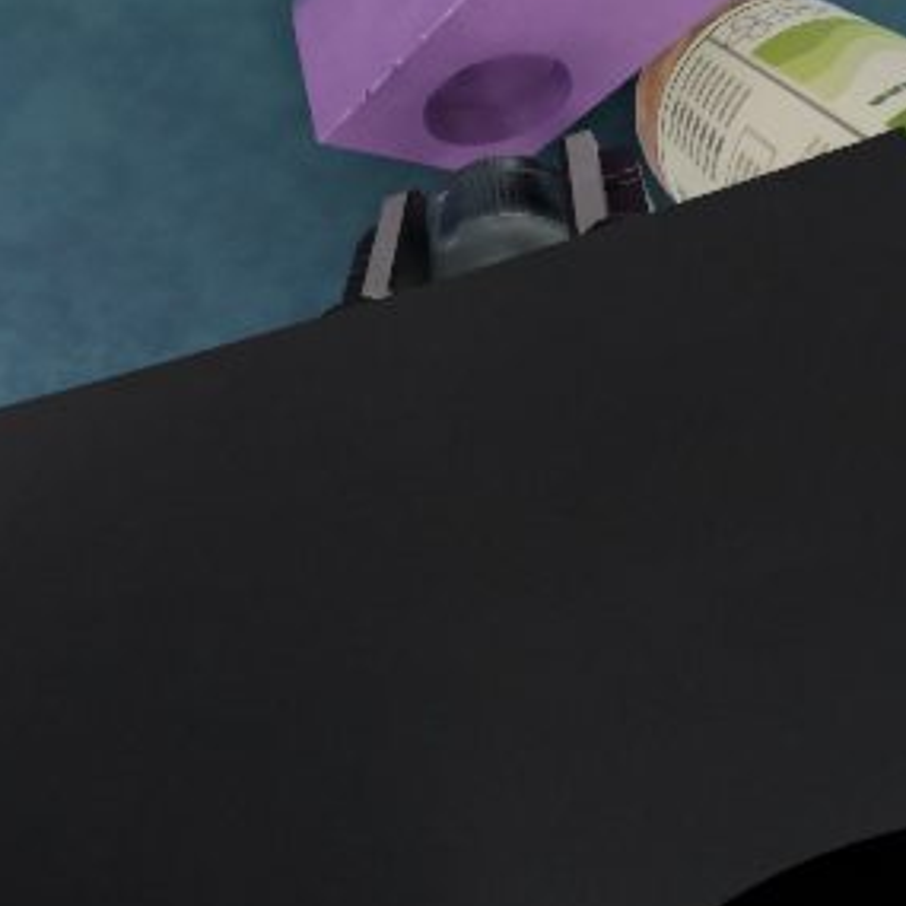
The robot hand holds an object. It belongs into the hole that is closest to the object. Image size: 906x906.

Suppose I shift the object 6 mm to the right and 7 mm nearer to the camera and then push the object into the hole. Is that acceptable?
No. Tilt the object's rear end 7° to the right and 21° further from the camera, pivoting on its leading end. Then make that move, and slide it straight in.

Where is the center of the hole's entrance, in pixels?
[498, 102]

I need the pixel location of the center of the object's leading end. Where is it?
[505, 212]

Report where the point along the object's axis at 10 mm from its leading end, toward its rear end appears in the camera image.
[509, 248]

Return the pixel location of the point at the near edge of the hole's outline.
[486, 59]

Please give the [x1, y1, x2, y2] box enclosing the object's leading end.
[426, 153, 582, 266]

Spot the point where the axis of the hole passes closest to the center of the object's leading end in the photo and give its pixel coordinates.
[527, 189]

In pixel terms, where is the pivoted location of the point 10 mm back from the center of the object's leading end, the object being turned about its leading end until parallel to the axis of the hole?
[518, 256]

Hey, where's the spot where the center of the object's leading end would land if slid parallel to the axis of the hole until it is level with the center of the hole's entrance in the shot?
[478, 126]
